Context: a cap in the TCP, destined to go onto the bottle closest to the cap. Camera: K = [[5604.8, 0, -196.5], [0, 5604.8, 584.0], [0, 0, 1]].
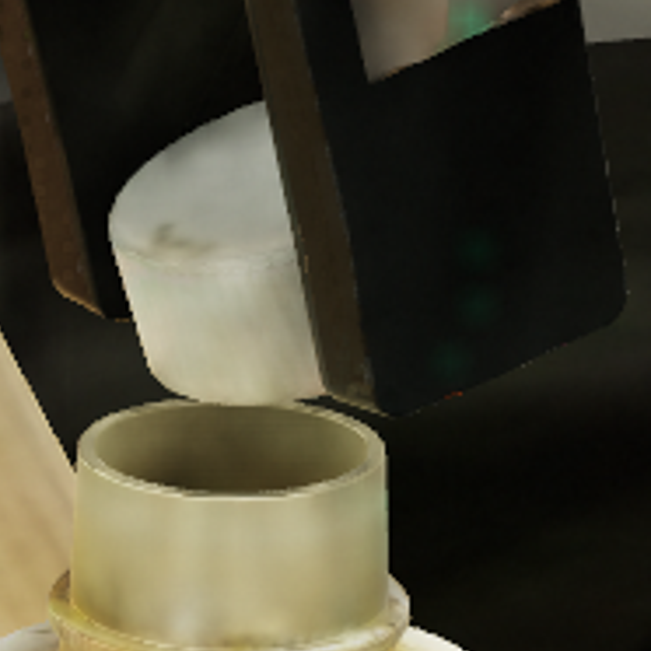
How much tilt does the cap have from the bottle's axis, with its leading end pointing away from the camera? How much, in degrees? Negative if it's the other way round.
9

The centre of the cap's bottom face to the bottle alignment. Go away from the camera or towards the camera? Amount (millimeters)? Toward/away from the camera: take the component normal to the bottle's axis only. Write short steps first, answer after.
Leading end at (333, 308), bottle at (231, 444)
Gap along the axis ≈ 7.4 mm
Pushed straight on, it lands at (332, 408)
Its miss has a component of 37.5 px away from the camera
Scale that way ≈ 4.65 px/mm
Offset = 37.5 / 4.65 = 8.1 mm
Answer: towards, 8.1 mm

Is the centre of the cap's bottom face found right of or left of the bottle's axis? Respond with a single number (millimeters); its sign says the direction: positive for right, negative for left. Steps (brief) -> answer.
Leading end at (333, 308), bottle at (231, 444)
Gap along the axis ≈ 7.4 mm
Pushed straight on, it lands at (332, 408)
Its miss has a component of 100.3 px right
Scale that way ≈ 14.38 px/mm
Offset = 100.3 / 14.38 = 7.0 mm
Answer: 7.0

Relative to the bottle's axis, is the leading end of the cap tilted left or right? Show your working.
Leading end at (333, 308)
10 mm back along its center line: (293, 183)
If it were straight, that would be at (336, 170)
The difference has a component of 42.8 px left
At about 14.5 px/mm, that's 42.8 / 14.5 = 3.0 mm
Its upper end leans asin(3.0 / 10) = 17° that way, so its leading end points right
Answer: right
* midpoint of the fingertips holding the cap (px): (337, 323)
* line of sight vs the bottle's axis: 71 degrees
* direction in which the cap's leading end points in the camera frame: [0.32, 0.84, 0.44]
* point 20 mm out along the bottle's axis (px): (234, 166)
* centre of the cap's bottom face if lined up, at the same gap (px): (232, 342)
